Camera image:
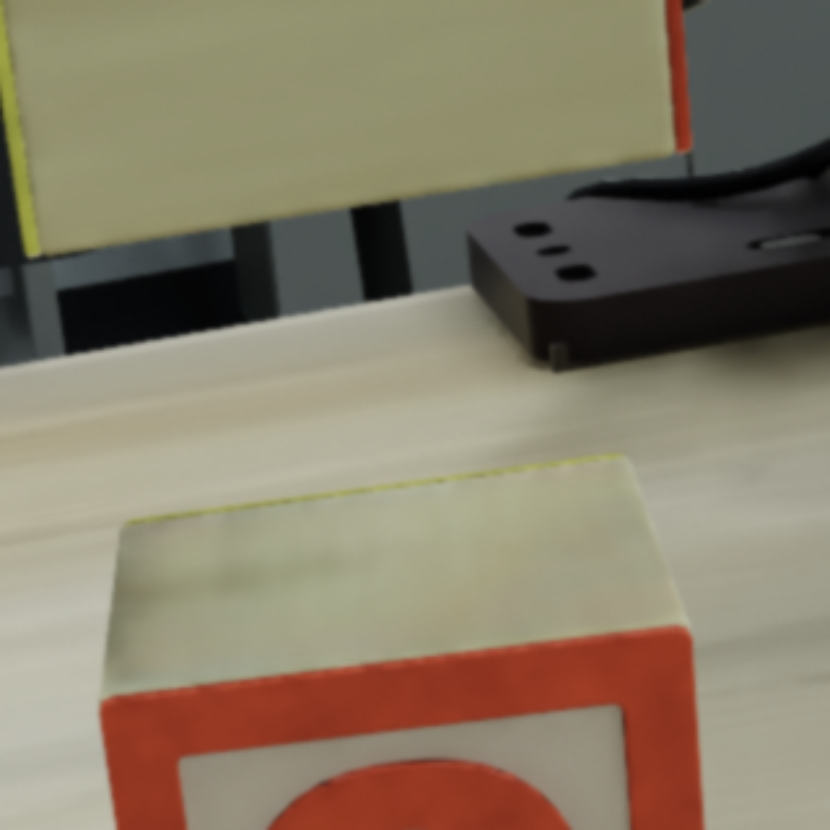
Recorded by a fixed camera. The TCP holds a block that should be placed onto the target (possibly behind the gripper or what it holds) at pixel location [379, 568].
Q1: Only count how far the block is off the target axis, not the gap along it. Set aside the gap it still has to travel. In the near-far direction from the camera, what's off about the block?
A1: It's too near the camera.
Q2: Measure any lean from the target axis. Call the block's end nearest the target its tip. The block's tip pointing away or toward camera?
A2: toward
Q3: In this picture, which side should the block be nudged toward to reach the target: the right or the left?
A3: It should be nudged toward the left.
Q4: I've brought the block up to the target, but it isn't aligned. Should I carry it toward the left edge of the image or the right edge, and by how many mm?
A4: The left edge, 0.6 mm
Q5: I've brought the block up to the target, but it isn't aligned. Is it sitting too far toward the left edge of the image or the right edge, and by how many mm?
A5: The right edge, 0.6 mm
